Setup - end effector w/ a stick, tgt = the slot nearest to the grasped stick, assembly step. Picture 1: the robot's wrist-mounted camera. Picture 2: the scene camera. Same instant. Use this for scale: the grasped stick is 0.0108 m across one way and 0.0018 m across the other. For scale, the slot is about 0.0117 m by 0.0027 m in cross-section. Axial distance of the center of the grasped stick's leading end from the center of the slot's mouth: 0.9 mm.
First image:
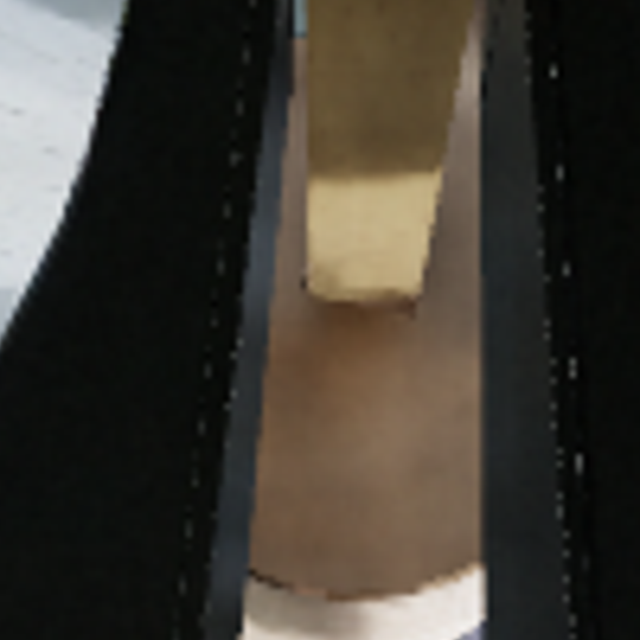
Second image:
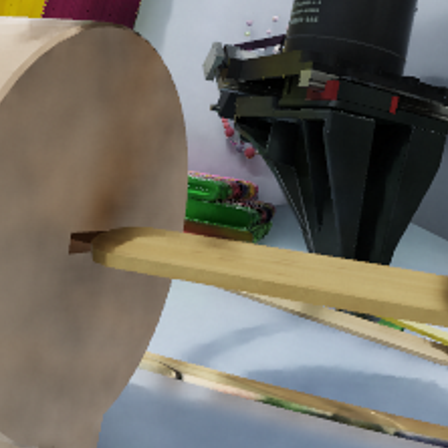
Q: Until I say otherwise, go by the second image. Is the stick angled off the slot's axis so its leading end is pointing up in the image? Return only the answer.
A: no
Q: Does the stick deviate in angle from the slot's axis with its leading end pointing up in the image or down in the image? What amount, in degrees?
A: 3 deg down
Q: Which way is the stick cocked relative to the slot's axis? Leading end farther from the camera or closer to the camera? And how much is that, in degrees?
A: 0 deg
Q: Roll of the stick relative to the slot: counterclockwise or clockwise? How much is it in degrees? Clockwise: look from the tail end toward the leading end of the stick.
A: 15 deg counterclockwise
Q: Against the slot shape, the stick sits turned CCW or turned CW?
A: CCW
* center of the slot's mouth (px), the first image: (360, 289)
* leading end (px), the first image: (364, 290)
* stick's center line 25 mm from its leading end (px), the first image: (369, 227)
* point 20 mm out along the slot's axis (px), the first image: (366, 230)
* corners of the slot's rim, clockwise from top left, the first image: (308, 261), (419, 290), (413, 317), (301, 288)
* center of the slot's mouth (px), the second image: (94, 241)
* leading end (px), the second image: (98, 240)
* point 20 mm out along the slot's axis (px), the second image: (232, 272)
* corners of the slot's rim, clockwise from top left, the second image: (71, 232), (118, 230), (115, 249), (68, 254)
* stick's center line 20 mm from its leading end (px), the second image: (239, 264)
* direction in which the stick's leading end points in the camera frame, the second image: [-0.98, -0.17, 0.12]
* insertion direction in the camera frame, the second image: [-0.97, -0.21, 0.11]
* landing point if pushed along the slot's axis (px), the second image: (93, 239)
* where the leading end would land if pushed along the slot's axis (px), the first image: (364, 293)
